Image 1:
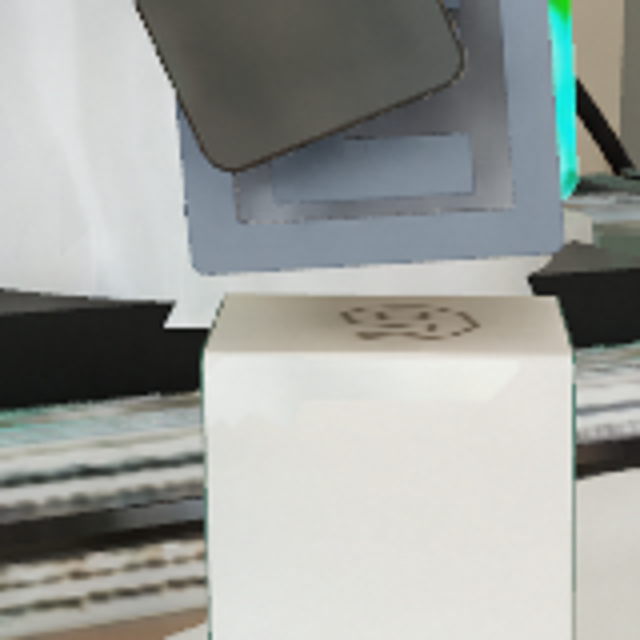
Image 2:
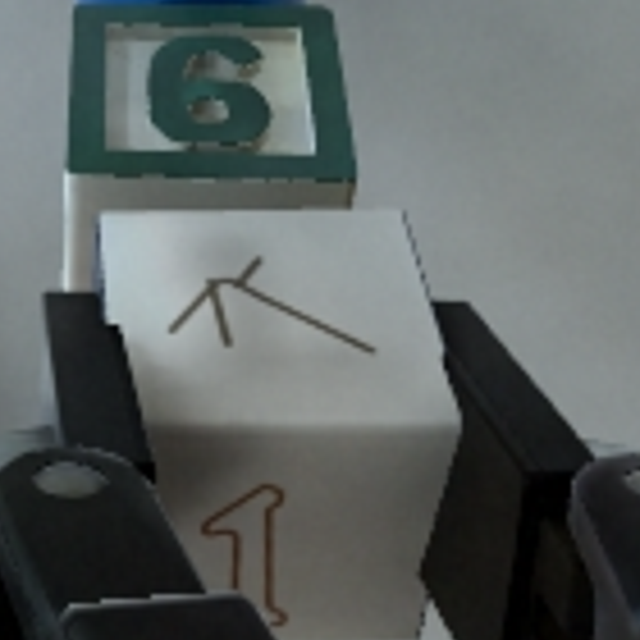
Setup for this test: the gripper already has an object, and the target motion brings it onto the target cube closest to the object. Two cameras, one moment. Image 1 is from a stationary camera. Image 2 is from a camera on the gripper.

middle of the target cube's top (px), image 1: [392, 320]
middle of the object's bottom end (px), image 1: [386, 250]
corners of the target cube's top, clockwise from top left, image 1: [223, 287], [559, 294], [578, 356], [197, 349]
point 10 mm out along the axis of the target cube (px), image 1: [393, 206]
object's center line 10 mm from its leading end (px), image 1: [376, 136]
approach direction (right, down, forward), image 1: [-0.06, 0.97, 0.22]
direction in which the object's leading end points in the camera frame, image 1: [0.04, 0.99, 0.17]
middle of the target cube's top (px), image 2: [201, 282]
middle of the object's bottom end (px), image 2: [235, 318]
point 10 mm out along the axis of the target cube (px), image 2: [205, 352]
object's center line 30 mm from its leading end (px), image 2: [280, 541]
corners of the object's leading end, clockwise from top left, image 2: [94, 207], [402, 202], [362, 419], [85, 423]
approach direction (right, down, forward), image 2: [0.07, -0.67, 0.74]
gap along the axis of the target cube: 6 mm
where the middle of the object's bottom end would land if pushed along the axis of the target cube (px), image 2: [232, 280]
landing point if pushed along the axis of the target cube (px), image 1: [385, 313]

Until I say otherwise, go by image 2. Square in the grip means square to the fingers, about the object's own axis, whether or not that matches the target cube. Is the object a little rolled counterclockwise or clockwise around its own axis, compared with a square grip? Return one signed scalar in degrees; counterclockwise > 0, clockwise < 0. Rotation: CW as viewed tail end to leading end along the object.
2

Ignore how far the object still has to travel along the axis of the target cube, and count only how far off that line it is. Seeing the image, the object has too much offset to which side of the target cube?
The right

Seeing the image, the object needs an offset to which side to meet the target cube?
The left

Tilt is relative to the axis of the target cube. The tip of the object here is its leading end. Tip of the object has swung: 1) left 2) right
1

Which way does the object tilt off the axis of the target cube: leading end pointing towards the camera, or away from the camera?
away

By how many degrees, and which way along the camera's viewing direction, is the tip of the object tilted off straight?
5° away from the camera

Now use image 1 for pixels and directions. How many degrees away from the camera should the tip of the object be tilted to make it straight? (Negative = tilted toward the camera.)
4°

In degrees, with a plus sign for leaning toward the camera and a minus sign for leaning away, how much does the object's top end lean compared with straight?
-4°
